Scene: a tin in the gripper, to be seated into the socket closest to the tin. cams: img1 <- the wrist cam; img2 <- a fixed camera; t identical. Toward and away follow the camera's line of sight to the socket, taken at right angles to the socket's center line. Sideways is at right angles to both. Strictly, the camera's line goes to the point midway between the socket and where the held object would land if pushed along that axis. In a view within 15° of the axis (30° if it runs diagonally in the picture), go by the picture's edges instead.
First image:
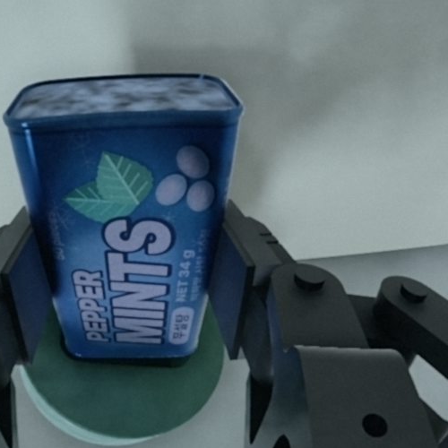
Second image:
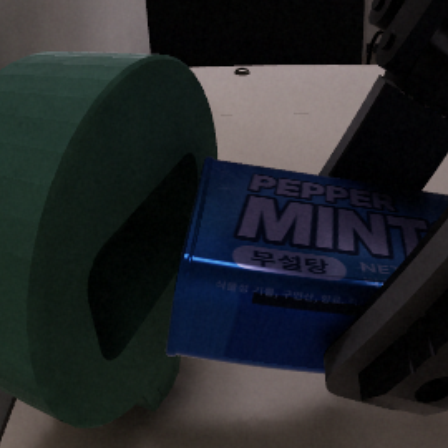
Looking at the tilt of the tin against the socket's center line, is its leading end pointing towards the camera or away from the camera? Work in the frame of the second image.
towards
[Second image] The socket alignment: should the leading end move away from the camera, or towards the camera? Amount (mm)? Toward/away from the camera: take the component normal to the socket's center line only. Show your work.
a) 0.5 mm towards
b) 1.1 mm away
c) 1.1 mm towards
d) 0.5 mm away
The second image: leading end at (187, 246), socket at (155, 249)
The first image: leading end at (131, 327), socket at (127, 329)
Let g be the gap along the axis, d the offset away from the second image's camera, and s the offset downward in the second image
s ≈ -2.0 mm
In the second image it looks 5.8 mm out along the axis: 0.92 g + 0.39 d = 5.8
In the first image it looks 0.7 mm across the axis (right is positive): -0.98 d + 0.21 s = 0.7
Solving: g = 6.8 mm, d = -1.1 mm
Final answer: b
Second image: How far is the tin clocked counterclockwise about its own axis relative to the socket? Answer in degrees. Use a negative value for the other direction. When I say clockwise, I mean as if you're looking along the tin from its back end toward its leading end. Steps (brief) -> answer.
Across its leading end, its midline runs from (181, 288) to (194, 197)
Matched to the socket, that would run from (181, 287) to (194, 197)
So it's rolled about 1° clockwise
Final answer: -1
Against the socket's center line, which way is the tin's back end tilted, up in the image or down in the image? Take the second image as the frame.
up
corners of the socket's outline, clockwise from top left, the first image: (64, 288), (185, 302), (191, 368), (58, 359)
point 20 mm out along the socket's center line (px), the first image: (143, 303)
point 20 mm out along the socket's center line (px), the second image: (252, 271)
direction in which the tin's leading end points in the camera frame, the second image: [-0.98, -0.15, 0.16]
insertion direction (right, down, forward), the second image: [-0.89, -0.13, 0.44]
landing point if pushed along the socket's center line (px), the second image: (155, 239)
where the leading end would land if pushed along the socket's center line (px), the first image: (126, 335)
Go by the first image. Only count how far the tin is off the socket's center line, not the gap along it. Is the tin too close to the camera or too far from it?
Too close
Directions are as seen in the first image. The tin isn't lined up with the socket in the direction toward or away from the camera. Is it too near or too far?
Too near
